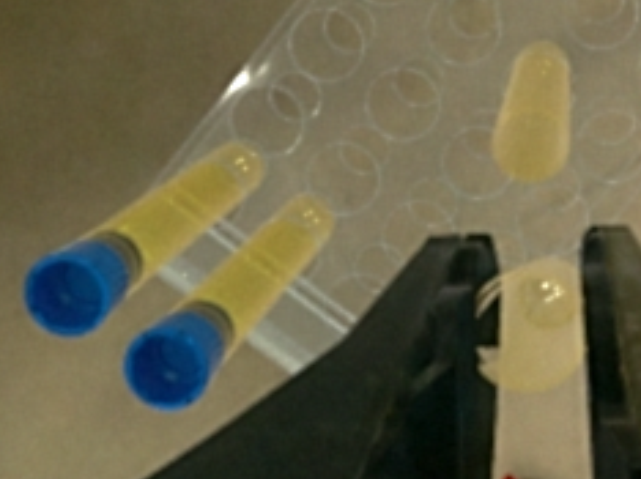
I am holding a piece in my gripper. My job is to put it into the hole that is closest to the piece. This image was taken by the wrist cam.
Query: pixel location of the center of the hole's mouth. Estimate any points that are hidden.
(552, 220)

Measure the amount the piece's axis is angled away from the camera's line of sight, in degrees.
3 degrees

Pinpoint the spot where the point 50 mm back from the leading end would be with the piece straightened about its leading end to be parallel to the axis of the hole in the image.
(542, 431)

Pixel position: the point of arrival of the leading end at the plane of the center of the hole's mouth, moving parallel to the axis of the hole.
(555, 208)

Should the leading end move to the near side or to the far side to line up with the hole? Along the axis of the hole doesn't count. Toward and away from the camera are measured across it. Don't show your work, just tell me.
Far side

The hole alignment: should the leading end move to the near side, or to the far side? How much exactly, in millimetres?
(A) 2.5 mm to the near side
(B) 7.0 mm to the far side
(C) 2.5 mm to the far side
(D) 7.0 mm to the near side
C

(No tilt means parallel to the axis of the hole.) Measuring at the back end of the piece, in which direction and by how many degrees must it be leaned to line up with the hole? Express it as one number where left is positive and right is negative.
-2°

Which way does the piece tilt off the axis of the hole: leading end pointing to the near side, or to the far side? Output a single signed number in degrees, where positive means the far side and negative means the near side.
16

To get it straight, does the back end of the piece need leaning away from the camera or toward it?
Away from the camera
